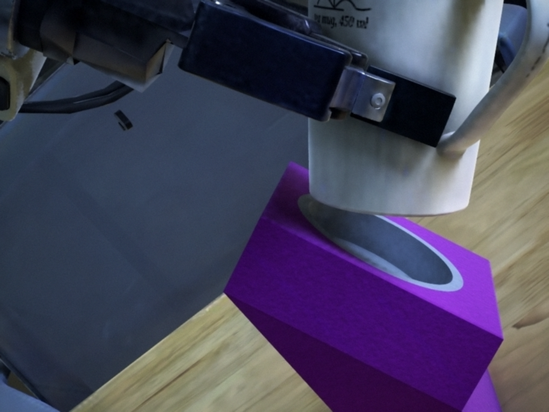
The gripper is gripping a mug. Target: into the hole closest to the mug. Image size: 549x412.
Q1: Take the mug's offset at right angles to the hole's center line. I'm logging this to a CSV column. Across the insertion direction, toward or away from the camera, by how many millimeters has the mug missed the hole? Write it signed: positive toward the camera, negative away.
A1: 20.0
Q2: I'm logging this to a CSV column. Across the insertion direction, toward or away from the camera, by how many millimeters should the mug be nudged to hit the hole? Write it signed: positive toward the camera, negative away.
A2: -20.0
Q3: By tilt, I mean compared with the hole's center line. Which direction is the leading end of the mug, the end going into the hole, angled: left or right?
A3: right
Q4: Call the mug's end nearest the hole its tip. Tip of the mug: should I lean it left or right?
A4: Left.
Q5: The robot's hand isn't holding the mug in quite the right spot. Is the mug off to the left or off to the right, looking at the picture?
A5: It's off to the left.
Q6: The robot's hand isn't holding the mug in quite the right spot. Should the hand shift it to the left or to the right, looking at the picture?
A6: It should shift it to the right.
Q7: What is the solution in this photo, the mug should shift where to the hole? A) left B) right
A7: B
